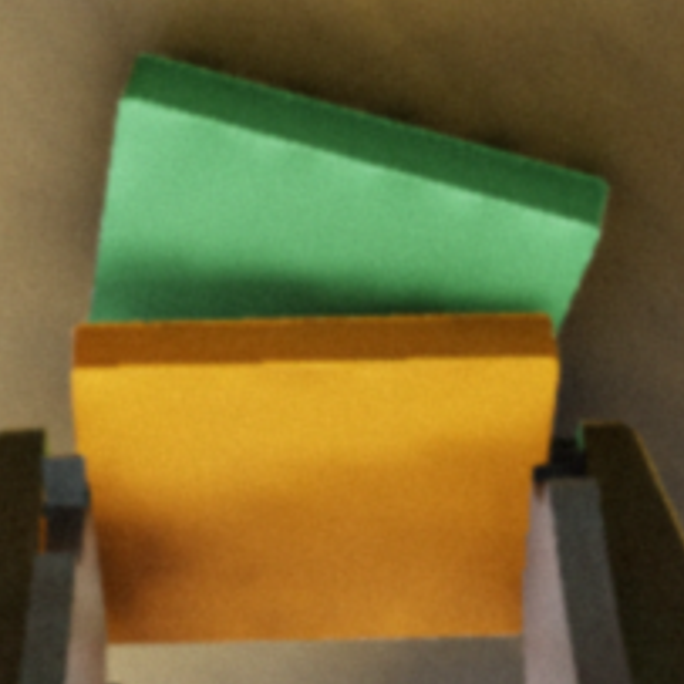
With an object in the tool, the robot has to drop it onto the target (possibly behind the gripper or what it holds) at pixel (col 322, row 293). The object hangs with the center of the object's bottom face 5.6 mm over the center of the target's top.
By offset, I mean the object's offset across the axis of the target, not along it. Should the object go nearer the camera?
Yes

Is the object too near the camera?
No

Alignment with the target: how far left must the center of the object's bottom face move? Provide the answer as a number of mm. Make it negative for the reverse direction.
2
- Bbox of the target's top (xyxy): [82, 97, 604, 464]

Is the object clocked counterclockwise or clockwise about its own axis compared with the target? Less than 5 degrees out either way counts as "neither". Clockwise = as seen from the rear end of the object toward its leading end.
Counterclockwise

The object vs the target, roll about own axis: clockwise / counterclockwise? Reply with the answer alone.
Counterclockwise
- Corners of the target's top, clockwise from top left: (117, 97), (604, 232), (502, 464), (82, 345)
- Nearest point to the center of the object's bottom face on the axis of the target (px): (298, 382)
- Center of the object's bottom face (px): (309, 463)
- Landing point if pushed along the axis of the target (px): (332, 375)

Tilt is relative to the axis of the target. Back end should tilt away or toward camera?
away

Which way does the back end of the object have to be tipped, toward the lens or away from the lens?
Away from the lens

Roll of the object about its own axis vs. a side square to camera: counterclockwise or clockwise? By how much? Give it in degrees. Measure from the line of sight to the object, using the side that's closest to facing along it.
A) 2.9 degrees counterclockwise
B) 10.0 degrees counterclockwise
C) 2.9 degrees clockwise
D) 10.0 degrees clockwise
C

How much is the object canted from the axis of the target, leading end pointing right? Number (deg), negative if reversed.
-14.5
